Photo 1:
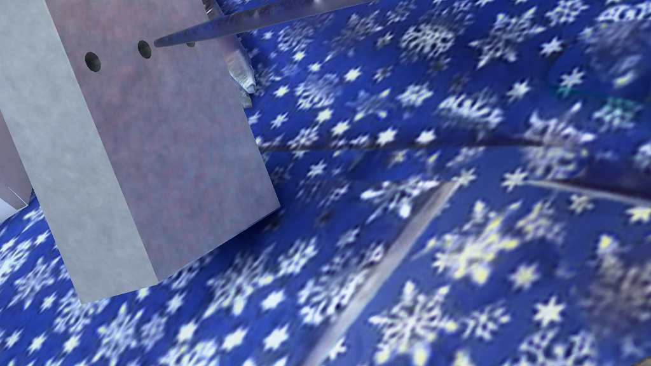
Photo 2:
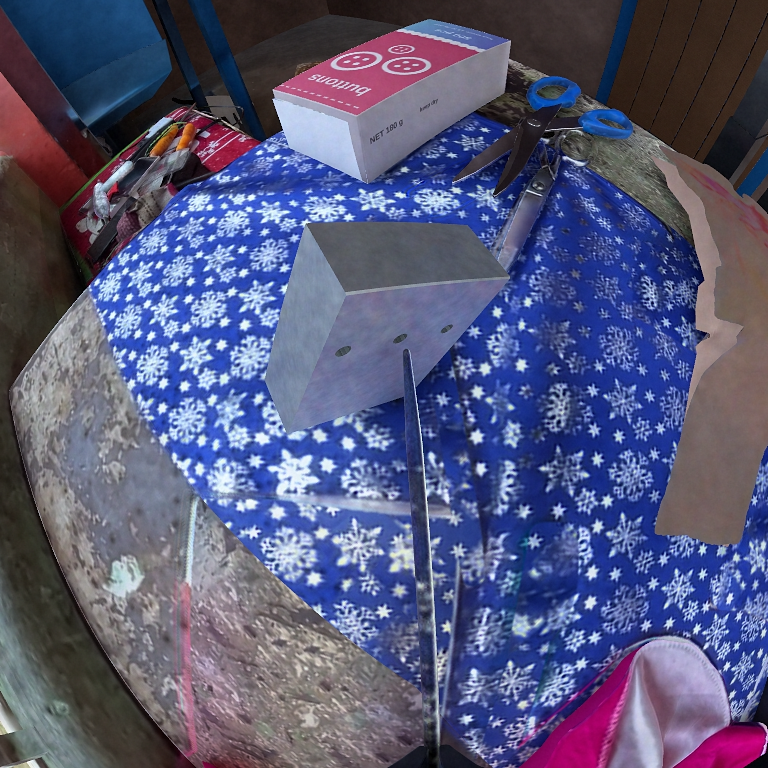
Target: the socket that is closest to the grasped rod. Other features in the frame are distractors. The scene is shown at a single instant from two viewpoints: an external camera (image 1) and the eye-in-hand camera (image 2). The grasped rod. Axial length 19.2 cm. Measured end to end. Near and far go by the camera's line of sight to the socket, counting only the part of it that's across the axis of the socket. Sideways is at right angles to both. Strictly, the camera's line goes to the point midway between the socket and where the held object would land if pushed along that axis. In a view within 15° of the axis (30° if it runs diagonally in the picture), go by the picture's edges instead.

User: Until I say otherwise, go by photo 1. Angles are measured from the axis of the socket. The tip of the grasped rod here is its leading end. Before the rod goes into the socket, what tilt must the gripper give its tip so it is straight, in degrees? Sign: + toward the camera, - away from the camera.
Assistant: +24°
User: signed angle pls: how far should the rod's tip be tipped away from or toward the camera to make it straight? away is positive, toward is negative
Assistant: -24°
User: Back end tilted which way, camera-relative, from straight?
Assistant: Toward the camera.
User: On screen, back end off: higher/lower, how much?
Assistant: Lower, 5°
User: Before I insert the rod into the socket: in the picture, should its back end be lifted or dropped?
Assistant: Lifted
